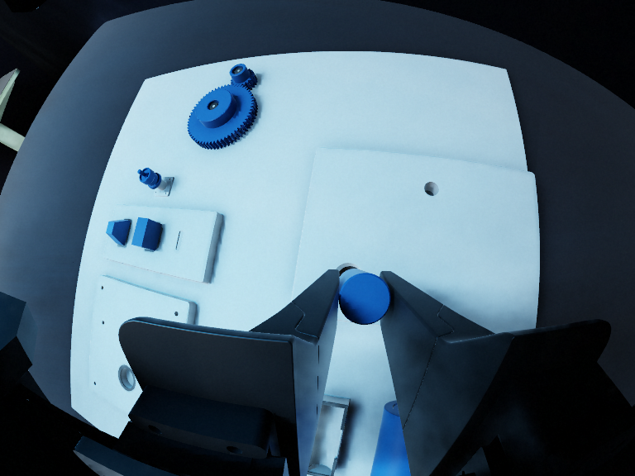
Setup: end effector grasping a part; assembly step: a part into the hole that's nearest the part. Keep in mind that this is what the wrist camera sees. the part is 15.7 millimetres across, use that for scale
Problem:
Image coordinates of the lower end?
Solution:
(354, 285)

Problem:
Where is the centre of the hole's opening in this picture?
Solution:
(348, 277)

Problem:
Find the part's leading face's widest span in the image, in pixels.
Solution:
34

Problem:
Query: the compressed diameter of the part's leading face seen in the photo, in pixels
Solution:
33

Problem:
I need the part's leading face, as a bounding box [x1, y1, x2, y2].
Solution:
[337, 268, 371, 302]

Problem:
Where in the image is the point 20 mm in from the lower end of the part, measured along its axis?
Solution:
(357, 289)

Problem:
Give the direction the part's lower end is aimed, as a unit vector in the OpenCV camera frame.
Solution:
[0.06, 0.08, 1.00]

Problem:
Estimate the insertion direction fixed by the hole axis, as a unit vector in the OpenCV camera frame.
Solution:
[0.18, 0.22, 0.96]

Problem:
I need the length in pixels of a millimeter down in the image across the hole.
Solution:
1.8

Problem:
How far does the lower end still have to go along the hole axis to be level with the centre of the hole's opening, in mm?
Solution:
Hard to tell from nearly end-on: roughly 16 to 34 mm. A side view would help.

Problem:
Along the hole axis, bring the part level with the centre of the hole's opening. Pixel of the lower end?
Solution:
(357, 288)

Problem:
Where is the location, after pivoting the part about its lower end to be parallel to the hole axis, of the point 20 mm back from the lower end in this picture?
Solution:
(351, 282)

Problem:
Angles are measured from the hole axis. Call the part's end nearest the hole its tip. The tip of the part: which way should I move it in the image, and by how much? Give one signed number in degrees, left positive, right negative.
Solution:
-7°

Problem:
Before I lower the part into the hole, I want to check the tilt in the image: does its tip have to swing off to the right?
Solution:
Yes

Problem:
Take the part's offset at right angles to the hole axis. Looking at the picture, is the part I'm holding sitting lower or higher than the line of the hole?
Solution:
lower

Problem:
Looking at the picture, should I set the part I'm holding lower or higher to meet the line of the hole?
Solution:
higher

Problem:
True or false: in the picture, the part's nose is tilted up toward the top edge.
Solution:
True

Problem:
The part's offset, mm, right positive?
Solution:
5.0 mm

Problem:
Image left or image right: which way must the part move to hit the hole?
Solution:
Image left

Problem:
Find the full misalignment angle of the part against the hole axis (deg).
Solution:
11
